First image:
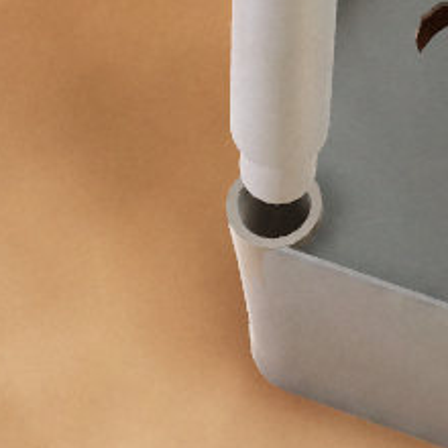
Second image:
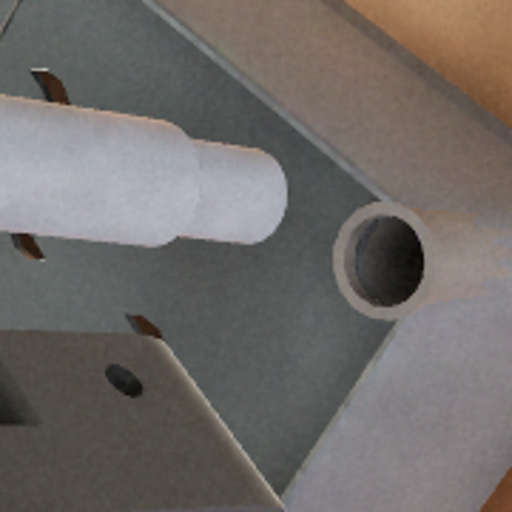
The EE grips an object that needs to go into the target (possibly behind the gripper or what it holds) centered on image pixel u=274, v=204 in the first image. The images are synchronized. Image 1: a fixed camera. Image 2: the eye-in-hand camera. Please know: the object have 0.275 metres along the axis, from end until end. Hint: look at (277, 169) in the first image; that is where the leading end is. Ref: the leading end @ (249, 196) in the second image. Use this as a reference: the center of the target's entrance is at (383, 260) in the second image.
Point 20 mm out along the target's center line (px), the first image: (262, 152)
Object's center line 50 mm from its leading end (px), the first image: (283, 40)
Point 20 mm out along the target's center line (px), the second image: (301, 261)
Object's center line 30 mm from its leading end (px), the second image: (85, 174)
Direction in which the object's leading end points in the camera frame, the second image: [0.79, 0.11, 0.61]
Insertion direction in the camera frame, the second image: [0.72, 0.04, 0.69]
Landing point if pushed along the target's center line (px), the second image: (372, 199)
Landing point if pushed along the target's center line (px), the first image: (295, 245)
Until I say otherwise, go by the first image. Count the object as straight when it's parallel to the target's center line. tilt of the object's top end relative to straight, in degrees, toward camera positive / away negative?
+4°
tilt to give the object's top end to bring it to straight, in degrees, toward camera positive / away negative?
-4°
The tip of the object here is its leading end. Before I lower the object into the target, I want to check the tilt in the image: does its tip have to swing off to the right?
Yes
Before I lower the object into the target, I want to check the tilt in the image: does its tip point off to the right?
No
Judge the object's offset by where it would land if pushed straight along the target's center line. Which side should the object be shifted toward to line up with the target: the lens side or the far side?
the far side
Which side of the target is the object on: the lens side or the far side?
the lens side
